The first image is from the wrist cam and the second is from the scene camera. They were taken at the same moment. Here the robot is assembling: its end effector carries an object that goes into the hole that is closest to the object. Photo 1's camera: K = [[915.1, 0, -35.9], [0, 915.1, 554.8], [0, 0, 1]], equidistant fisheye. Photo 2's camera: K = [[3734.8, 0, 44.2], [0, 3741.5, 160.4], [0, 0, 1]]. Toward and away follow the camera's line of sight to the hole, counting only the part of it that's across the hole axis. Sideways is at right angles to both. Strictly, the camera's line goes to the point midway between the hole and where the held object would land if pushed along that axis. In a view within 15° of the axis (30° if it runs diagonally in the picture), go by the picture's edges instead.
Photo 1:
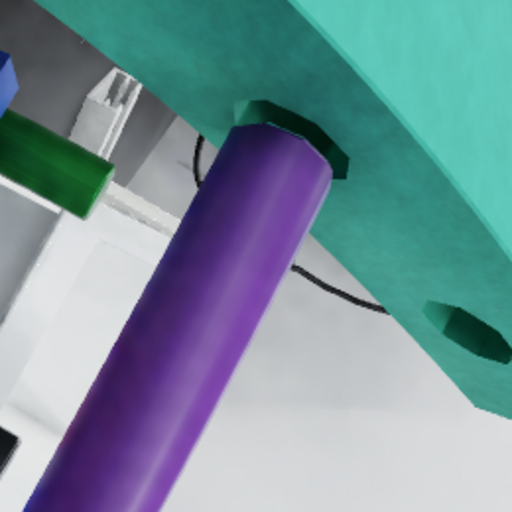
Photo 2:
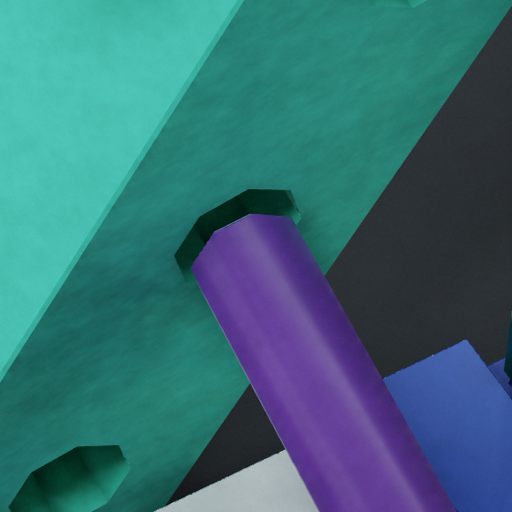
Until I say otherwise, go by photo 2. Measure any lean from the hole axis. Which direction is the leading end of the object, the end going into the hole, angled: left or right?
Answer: right
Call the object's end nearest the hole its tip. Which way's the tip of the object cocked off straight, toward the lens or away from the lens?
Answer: Away
